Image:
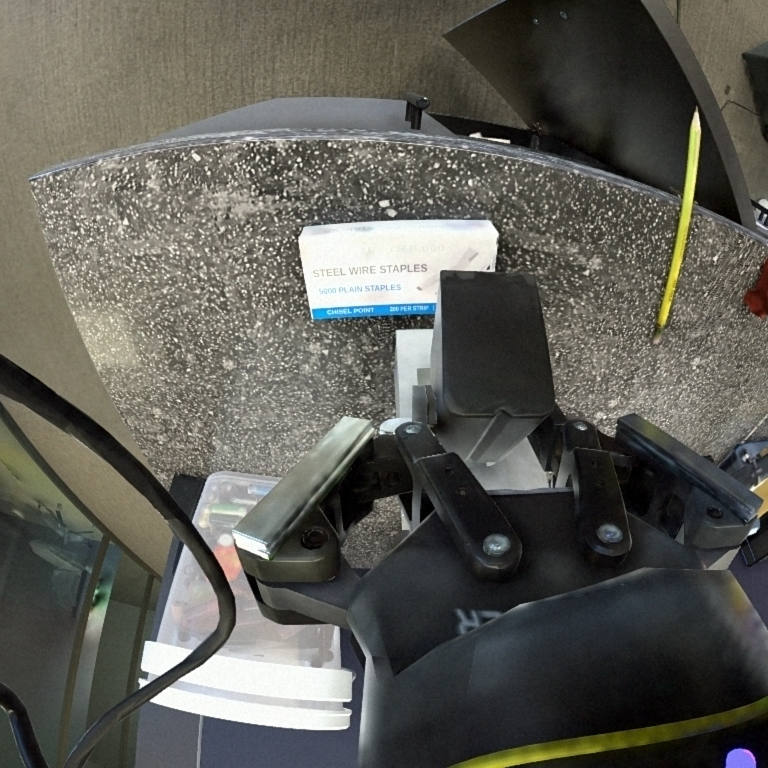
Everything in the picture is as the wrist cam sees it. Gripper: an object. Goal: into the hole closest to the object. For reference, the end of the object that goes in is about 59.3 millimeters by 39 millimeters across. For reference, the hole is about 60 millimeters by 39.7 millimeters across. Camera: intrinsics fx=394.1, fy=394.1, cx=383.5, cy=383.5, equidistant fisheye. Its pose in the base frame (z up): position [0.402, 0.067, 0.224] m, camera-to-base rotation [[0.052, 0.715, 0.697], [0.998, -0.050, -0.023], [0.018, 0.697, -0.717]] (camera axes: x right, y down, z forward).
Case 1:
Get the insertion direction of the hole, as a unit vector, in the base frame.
[0.97, -0.01, -0.25]
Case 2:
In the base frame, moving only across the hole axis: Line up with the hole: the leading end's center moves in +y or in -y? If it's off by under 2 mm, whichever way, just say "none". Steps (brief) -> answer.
Move right ≈ -4.3 mm, along [0.10, 0.93, 0.35]
Move away from the camera ≈ -1.9 mm, along [-0.23, 0.37, -0.90]
y: -4.3 × 0.93 + -1.9 × 0.37 = -4.7 mm
Answer: -y
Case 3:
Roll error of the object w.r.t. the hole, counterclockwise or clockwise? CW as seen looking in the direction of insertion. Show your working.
Across its leading end, its midline runs from (430, 406) to (504, 407)
Matched to the hole, that would run from (430, 408) to (504, 405)
So it's rolled about 4° clockwise
Answer: Clockwise
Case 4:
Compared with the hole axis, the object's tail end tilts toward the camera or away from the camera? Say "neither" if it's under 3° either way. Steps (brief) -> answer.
If it were straight, the object would be seen about 29° from end-on
It's seen about 22° from end-on
Its tail end leans 29 - 22 = 7° toward the camera, so its leading end points away from the camera
Answer: Toward
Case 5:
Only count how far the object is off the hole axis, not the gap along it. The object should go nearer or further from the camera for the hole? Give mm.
Nearer, 1.9 mm.
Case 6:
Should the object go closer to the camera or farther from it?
Closer
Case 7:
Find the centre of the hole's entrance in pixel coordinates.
(457, 414)
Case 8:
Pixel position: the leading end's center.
(468, 406)
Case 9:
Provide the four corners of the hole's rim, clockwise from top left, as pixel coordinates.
(416, 368), (485, 366), (501, 465), (422, 470)
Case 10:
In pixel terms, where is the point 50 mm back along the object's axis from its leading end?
(486, 363)
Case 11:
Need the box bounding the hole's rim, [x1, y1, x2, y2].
[416, 366, 501, 470]
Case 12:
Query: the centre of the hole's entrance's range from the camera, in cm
20.8 cm
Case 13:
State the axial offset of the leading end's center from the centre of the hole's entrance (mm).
7.5 mm
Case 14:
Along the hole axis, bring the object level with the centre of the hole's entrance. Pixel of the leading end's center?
(465, 413)
